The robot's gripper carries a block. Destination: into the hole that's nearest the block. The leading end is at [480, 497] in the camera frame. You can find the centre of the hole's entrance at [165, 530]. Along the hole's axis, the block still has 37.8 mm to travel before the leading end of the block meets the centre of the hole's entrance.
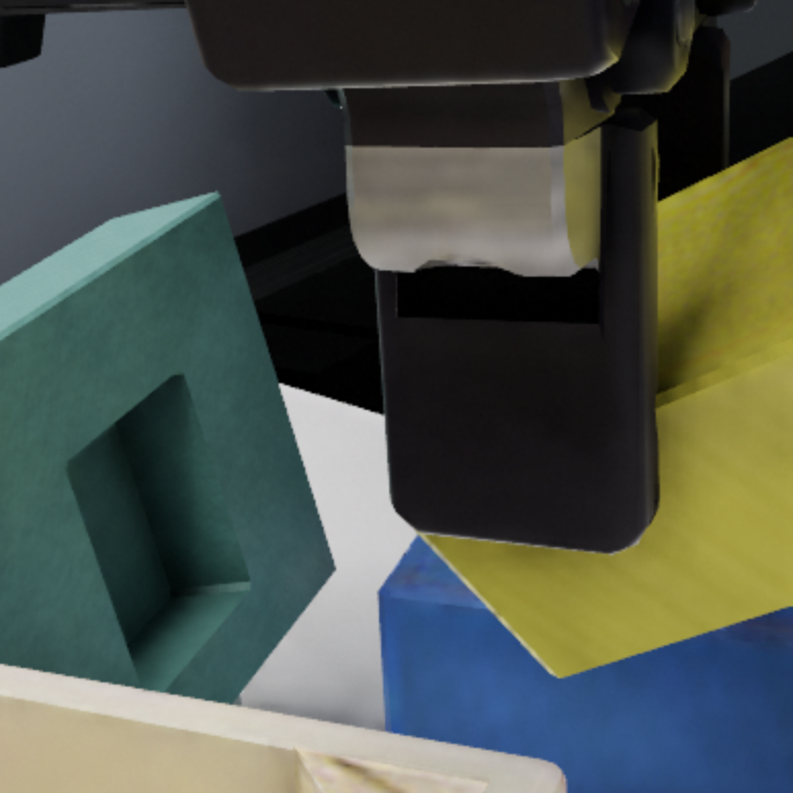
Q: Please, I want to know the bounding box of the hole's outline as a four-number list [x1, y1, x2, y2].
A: [63, 367, 252, 709]

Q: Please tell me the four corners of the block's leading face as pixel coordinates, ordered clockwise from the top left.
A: [410, 319], [557, 485], [553, 686], [387, 511]

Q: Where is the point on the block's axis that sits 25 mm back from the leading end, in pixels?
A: [717, 400]

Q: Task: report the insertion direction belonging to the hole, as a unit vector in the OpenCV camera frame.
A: [-0.81, 0.14, 0.57]

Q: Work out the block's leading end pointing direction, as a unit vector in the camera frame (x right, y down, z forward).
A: [-0.70, 0.38, 0.61]

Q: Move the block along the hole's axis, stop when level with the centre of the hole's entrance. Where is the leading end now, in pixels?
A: [158, 537]

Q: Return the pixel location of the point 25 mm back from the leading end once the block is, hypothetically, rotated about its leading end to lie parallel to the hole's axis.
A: [743, 464]

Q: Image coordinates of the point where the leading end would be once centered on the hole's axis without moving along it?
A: [485, 489]

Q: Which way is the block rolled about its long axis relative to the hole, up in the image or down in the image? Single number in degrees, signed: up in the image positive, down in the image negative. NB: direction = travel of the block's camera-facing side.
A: -23

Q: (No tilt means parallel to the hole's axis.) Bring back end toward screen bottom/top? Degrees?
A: Toward screen bottom, 14°

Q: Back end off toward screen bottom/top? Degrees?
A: Toward screen top, 14°

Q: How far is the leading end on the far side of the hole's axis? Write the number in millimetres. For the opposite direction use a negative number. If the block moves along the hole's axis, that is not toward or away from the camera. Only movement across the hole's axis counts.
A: -1.8

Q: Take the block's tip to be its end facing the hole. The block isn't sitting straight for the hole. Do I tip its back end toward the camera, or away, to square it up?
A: Away

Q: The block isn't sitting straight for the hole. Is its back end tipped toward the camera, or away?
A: Toward
